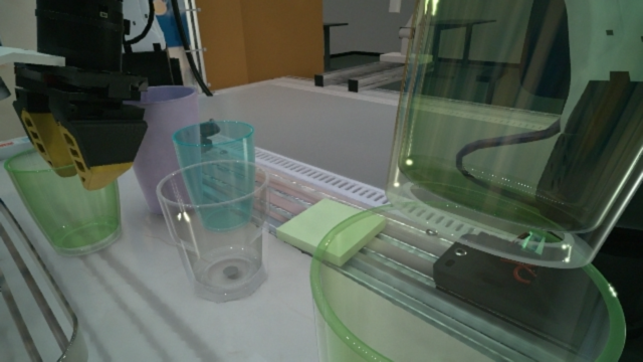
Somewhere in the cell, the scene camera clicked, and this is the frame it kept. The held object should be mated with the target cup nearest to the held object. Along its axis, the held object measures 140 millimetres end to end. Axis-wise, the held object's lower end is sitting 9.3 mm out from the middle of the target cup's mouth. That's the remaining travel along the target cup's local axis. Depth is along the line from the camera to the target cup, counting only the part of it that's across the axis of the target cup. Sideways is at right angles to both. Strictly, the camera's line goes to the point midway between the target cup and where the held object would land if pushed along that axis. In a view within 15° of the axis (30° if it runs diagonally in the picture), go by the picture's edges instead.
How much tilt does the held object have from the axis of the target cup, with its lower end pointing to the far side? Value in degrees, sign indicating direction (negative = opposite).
-14
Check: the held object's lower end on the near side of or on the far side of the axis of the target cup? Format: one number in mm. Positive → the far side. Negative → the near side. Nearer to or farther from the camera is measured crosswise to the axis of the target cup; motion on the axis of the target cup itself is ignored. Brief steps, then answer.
Lower end at [478, 219], target cup at [451, 266]
Gap along the axis ≈ 9.3 mm
Pushed straight in, it lands at [474, 244]
Its miss has a component of 26.3 px to the far side
Scale that way ≈ 1.84 px/mm
Offset = 26.3 / 1.84 = 14.3 mm
Answer: 14.3
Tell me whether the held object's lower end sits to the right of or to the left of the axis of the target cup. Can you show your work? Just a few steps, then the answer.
Lower end at [478, 219], target cup at [451, 266]
Gap along the axis ≈ 9.3 mm
Pushed straight in, it lands at [474, 244]
Its miss has a component of 19.2 px right
Scale that way ≈ 3.52 px/mm
Offset = 19.2 / 3.52 = 5.5 mm
Answer: Right
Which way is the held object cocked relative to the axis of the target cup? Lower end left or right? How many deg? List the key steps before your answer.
Lower end at [478, 219]
50 mm back along its center line: [538, 52]
If it were straight, that would be at [508, 48]
The difference has a component of 33.2 px right
At about 4.22 px/mm, that's 33.2 / 4.22 = 7.9 mm
Its top leans asin(7.9 / 50) = 9° that way, so its lower end points left
Answer: Left, 9°
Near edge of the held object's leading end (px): [481, 252]
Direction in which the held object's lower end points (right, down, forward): [-0.22, 0.94, 0.26]
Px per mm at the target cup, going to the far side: 2.0
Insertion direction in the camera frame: [0.02, 0.91, 0.42]
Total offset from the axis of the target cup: 15.3 mm
